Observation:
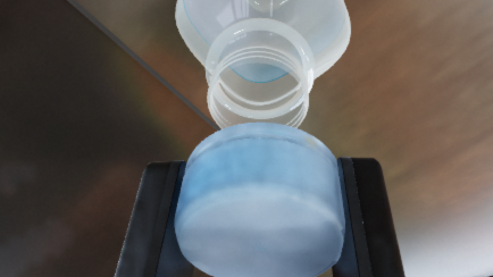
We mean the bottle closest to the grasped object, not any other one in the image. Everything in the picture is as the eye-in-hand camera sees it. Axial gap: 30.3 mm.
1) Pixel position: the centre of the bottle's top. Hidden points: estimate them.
(257, 105)
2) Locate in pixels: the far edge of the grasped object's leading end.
(259, 226)
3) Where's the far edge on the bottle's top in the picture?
(255, 144)
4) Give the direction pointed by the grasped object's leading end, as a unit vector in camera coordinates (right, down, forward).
[0.06, -0.72, 0.69]
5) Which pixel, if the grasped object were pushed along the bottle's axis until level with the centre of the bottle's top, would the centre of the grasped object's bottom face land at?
(266, 97)
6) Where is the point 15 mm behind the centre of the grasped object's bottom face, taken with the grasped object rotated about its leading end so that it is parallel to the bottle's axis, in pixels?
(259, 243)
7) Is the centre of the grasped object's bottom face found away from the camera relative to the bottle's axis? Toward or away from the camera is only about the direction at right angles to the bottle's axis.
no
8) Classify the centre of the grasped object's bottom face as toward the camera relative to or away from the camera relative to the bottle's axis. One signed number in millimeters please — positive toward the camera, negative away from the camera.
2.6
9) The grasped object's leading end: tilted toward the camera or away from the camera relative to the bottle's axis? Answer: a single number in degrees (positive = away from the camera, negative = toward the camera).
-1
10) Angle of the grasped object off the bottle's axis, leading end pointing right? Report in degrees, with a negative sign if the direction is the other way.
0
